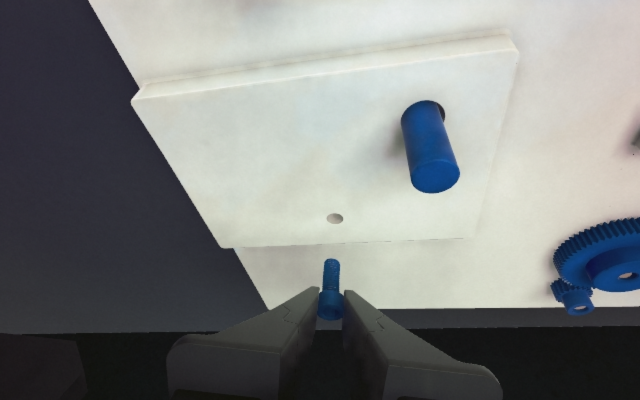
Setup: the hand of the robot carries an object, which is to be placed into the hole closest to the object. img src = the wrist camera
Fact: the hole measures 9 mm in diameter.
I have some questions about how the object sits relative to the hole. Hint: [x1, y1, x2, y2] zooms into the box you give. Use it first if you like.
[270, 160, 420, 310]
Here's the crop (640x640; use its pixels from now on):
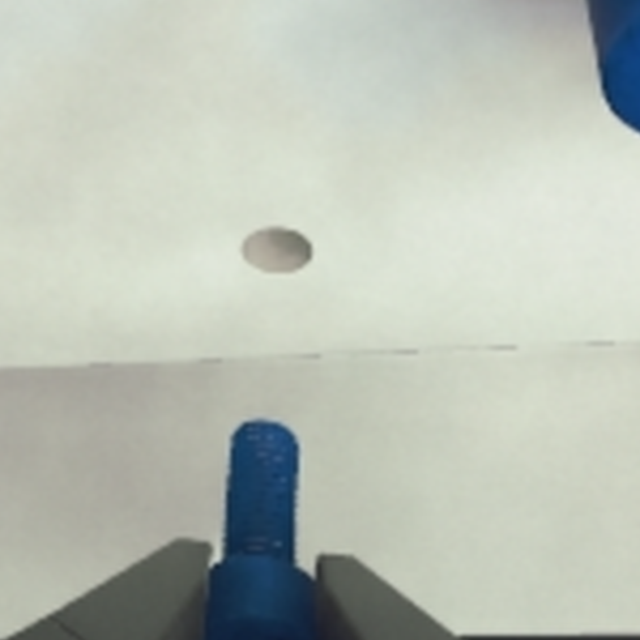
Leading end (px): (265, 441)
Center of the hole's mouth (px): (276, 252)
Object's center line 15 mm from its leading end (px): (261, 548)
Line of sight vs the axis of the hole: 50 degrees
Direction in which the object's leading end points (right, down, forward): [0.06, -0.63, 0.78]
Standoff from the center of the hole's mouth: 27.6 mm
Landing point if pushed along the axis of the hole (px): (275, 260)
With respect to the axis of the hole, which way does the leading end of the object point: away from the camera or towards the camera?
Away
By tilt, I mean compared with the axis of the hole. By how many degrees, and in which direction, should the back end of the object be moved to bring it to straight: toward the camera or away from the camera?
8°, away from the camera
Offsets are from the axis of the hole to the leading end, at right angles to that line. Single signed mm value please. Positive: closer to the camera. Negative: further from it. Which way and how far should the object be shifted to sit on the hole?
1.8
